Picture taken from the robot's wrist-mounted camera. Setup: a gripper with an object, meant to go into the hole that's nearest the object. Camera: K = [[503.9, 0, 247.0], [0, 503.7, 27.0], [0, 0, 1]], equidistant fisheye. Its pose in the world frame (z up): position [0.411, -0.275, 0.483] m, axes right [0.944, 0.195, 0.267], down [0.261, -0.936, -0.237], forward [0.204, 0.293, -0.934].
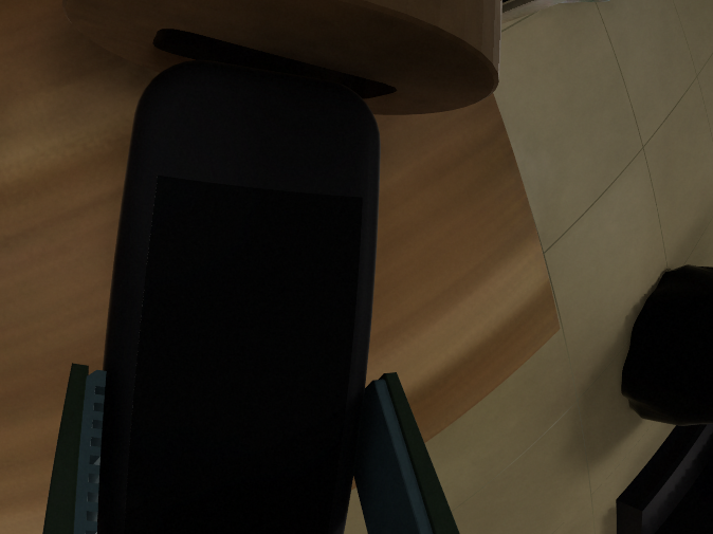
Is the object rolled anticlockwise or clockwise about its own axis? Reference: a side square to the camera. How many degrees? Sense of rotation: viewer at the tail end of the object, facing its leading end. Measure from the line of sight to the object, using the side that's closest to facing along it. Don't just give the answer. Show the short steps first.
Across its leading end, its midline runs from [180, 64] to [338, 90]
Square to the camera, that would run from [180, 71] to [343, 84]
So it's rolled about 14° clockwise
Answer: Clockwise, 14 deg
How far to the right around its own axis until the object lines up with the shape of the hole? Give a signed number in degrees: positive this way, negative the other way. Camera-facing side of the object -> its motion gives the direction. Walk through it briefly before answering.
Across its leading end, its midline runs from [180, 64] to [338, 90]
Matched to the hole, that would run from [180, 63] to [336, 91]
So it's rolled about 3° to the left
Answer: 3
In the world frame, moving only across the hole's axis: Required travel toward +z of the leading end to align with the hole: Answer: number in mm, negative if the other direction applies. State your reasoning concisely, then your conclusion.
Move to the right ≈ 3.0 mm, along [0.96, 0.00, 0.27]
Move further from the camera ≈ 0.4 mm, along [0.27, 0.00, -0.96]
z: 3.0 × 0.27 + 0.4 × -0.96 = 0.4 mm
Answer: 0.4
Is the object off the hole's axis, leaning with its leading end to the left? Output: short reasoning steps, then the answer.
Leading end at [261, 78]
50 mm back along its center line: [244, 272]
If it were straight, that would be at [223, 267]
The difference has a component of 21.4 px to the right
At about 4.08 px/mm, that's 21.4 / 4.08 = 5.2 mm
Its tail end leans asin(5.2 / 50) = 6° that way, so its leading end points to the left
Answer: Yes
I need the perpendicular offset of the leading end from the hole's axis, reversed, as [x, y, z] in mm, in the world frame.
[3.0, 0.0, 0.4]
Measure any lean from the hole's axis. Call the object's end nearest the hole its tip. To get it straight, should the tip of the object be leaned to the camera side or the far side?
Lean it 7° to the camera side.
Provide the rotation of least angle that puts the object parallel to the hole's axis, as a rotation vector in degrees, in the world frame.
[8, 0, -4]
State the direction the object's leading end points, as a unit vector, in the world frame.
[-0.07, 0.99, -0.14]
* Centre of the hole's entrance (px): [275, 68]
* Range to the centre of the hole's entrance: 13.3 cm
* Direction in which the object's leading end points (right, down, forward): [0.09, -0.91, 0.41]
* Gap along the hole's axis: 3.3 mm
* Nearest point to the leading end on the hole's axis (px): [273, 80]
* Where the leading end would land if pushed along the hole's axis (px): [264, 66]
